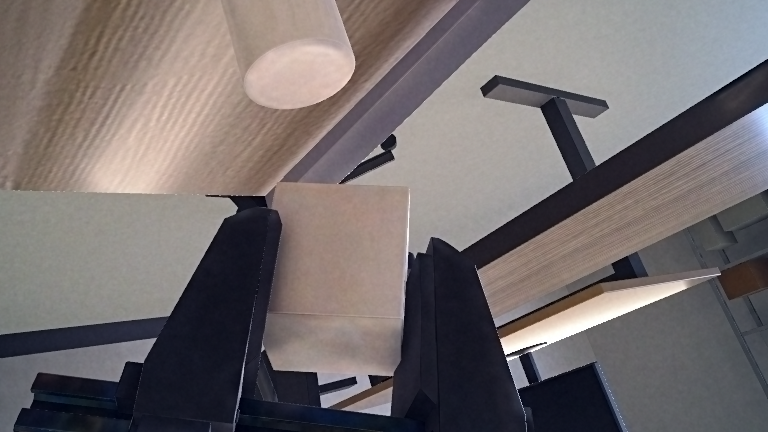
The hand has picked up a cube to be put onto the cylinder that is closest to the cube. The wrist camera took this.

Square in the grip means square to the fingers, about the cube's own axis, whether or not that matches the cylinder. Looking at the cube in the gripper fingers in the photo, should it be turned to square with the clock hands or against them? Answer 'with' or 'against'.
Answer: with
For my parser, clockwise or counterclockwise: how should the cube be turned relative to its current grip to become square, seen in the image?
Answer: clockwise
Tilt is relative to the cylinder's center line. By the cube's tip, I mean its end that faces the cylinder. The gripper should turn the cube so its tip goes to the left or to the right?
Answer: So the tip goes to the left.
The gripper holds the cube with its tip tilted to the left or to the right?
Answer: The tip is tilted to the right.
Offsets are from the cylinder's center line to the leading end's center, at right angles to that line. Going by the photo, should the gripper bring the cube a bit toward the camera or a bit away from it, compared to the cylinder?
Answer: A bit away from the camera, 2 mm.
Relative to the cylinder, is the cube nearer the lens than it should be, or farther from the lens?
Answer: Nearer
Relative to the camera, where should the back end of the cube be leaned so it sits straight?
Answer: Away from the camera
